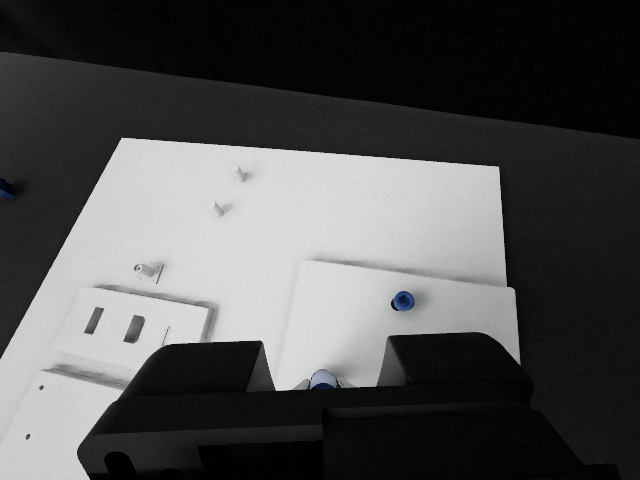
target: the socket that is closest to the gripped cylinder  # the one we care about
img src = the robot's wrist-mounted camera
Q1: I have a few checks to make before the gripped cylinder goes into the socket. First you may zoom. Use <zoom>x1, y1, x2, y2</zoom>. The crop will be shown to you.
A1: <zoom>270, 330, 370, 430</zoom>
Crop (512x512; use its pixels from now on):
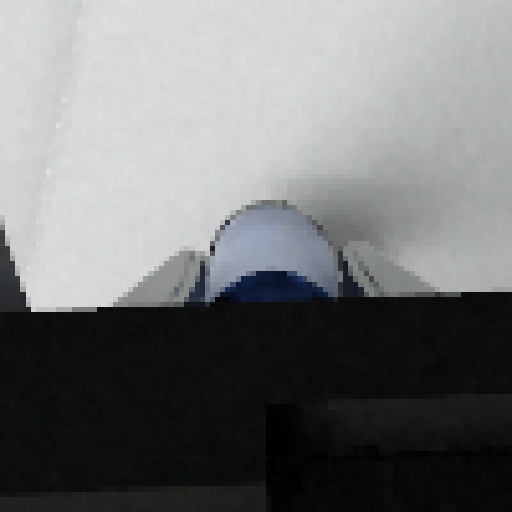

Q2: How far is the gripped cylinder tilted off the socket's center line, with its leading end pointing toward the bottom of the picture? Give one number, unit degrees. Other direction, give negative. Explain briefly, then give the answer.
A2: Leading end at (273, 274)
10 mm back along its center line: (273, 288)
If it were straight, that would be at (265, 284)
The difference has a component of 4.1 px toward the bottom of the picture
At about 9.48 px/mm, that's 4.1 / 9.48 = 0.4 mm
Its tail end leans asin(0.4 / 10) = 2° that way, so its leading end points toward the top of the picture
So: -2

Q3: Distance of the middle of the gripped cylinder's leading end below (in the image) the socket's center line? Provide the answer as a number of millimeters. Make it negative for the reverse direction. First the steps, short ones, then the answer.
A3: Leading end at (273, 274), socket at (270, 274)
Gap along the axis ≈ 1.2 mm
Pushed straight in, it lands at (274, 273)
Its miss has a component of 1.0 px toward the top of the picture
Scale that way ≈ 8.88 px/mm
Offset = 1.0 / 8.88 = 0.1 mm
So: -0.1

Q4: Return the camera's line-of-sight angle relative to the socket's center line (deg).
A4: 8°

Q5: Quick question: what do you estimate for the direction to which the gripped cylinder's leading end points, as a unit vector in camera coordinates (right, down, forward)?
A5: [0.01, 0.33, 0.94]

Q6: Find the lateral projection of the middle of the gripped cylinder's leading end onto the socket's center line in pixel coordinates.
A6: (269, 275)
